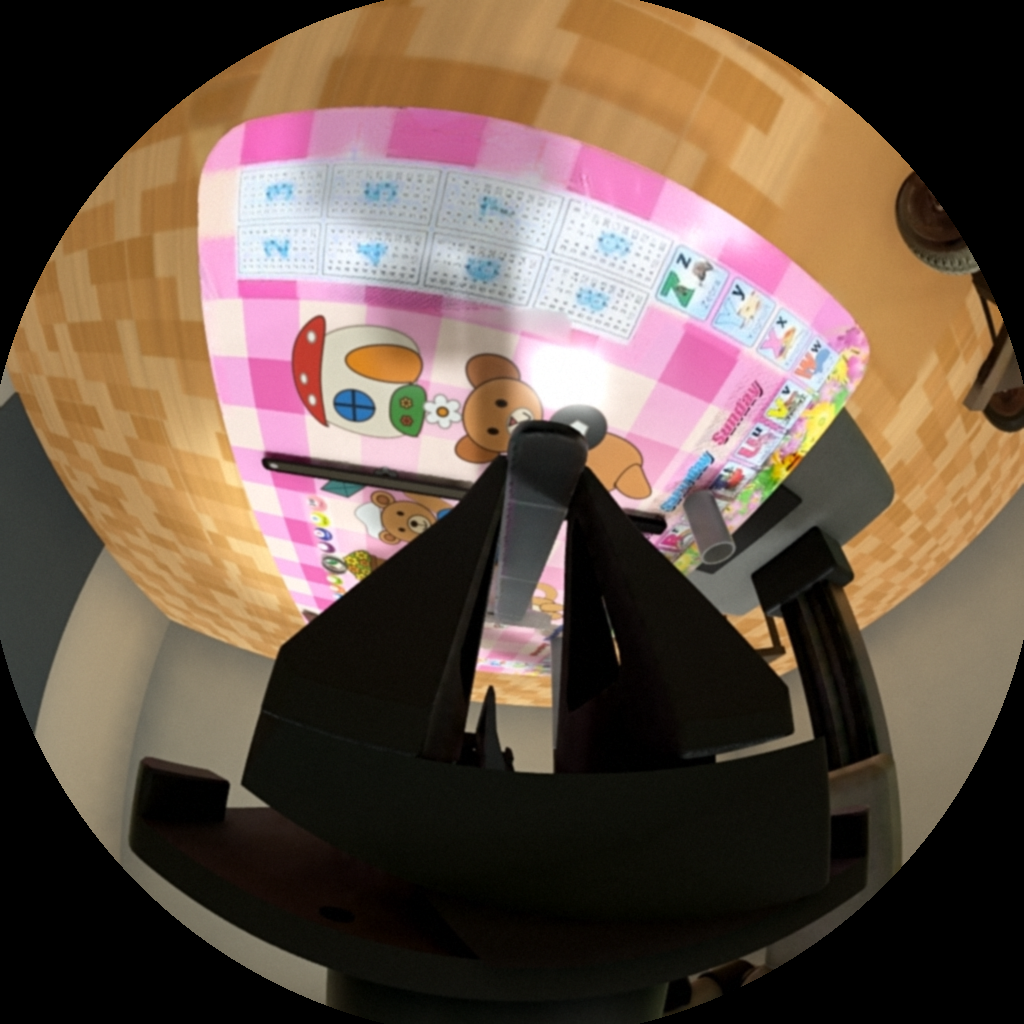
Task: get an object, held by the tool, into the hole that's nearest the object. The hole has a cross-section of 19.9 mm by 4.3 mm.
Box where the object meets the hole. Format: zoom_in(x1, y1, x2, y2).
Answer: zoom_in(460, 590, 570, 700)
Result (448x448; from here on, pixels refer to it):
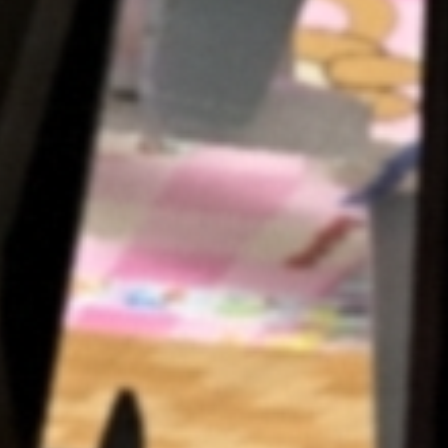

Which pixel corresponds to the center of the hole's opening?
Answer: [166, 108]

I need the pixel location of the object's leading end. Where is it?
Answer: [194, 116]

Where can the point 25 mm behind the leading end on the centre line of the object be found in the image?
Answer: [203, 78]

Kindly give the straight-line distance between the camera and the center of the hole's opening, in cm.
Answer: 24.9 cm

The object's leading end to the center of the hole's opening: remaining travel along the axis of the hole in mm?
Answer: Can't tell exactly when looking along the axis: about 0 to 20 mm. A look from the side would settle it.

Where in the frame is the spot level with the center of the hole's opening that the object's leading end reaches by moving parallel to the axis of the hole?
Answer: [191, 115]

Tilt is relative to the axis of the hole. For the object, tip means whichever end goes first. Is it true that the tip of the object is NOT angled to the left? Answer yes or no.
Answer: yes

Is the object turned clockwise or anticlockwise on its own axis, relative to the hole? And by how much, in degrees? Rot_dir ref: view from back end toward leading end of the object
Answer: 5.3 degrees clockwise

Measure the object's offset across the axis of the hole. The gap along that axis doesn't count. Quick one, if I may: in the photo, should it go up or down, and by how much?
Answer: Up, 1.3 mm

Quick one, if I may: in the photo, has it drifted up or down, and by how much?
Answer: Down, 1.3 mm

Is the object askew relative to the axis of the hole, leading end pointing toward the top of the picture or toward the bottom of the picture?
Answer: down

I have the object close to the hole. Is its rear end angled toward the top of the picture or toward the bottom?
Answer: Top

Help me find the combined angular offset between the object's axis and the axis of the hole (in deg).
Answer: 21.0
